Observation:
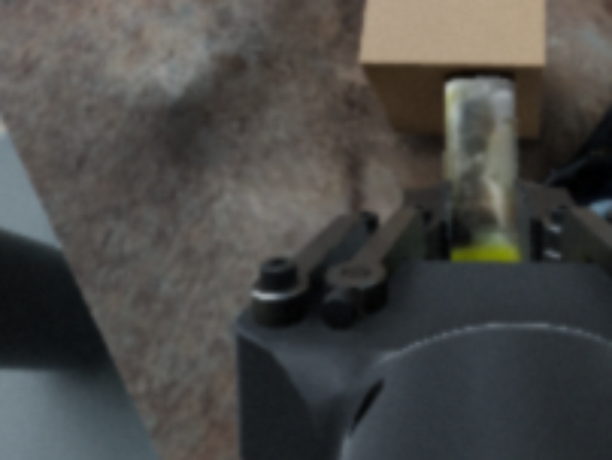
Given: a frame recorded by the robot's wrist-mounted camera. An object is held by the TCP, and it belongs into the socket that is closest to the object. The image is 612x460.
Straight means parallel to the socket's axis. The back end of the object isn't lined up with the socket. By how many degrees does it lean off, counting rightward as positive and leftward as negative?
+4°
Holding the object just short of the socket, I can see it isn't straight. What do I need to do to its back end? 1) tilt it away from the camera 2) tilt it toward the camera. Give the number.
1
